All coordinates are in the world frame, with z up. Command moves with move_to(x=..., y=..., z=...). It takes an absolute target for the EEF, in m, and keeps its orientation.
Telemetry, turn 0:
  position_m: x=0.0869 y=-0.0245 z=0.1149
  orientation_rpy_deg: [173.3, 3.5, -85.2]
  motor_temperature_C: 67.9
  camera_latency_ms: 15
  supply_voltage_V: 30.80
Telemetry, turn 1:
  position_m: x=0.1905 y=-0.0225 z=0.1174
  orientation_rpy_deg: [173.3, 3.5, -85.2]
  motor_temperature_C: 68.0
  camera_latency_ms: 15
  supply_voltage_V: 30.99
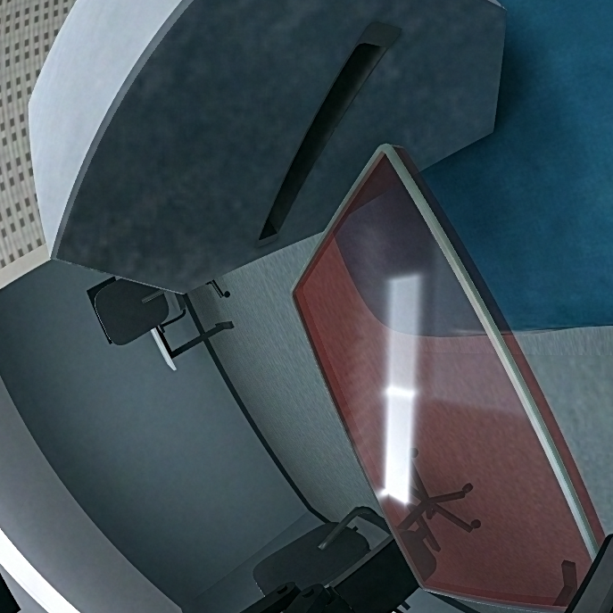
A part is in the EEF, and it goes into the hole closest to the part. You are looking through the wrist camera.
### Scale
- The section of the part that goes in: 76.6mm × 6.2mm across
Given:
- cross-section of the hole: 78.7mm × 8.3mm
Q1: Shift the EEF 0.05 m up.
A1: move_to(x=0.1905, y=-0.0225, z=0.1674)
